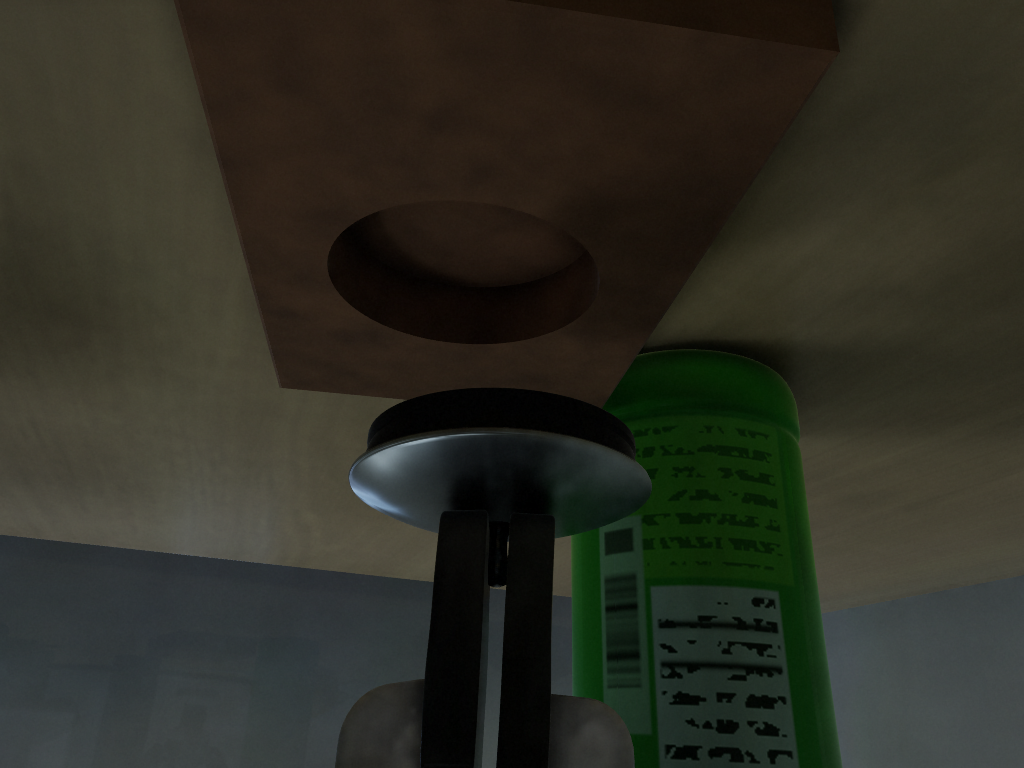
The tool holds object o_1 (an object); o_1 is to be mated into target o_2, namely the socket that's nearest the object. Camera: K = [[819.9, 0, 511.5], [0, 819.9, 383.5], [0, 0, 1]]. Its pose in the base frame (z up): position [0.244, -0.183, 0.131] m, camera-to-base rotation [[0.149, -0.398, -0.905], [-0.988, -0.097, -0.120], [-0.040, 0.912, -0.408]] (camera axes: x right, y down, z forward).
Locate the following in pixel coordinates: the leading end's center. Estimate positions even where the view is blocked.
(501, 445)
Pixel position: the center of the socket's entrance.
(464, 283)
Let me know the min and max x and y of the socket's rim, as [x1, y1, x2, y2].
[327, 200, 599, 344]
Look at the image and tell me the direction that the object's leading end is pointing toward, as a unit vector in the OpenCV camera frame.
[0.03, -0.89, 0.45]
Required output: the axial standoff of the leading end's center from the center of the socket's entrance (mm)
34.1
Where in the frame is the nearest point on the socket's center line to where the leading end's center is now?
(451, 448)
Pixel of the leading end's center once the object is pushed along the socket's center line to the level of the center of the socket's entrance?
(509, 277)
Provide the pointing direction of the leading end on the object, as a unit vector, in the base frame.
[-0.05, 0.00, -1.00]
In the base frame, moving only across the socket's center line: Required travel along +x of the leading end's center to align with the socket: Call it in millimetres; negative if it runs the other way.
-4.0
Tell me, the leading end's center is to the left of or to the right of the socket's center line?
right
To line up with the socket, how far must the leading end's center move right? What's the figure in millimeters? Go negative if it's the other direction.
-8.7
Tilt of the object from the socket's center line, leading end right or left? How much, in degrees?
0°
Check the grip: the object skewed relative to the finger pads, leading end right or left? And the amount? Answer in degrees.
1° left
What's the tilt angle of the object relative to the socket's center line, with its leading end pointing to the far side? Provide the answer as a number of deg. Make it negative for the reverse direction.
3
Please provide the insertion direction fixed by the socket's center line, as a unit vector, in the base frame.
[0.00, 0.00, -1.00]
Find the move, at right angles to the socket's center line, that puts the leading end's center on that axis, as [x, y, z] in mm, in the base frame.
[-4.0, 8.4, 0.0]
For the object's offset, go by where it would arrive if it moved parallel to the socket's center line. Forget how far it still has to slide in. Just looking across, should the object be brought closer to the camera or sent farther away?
farther away
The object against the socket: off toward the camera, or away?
toward the camera
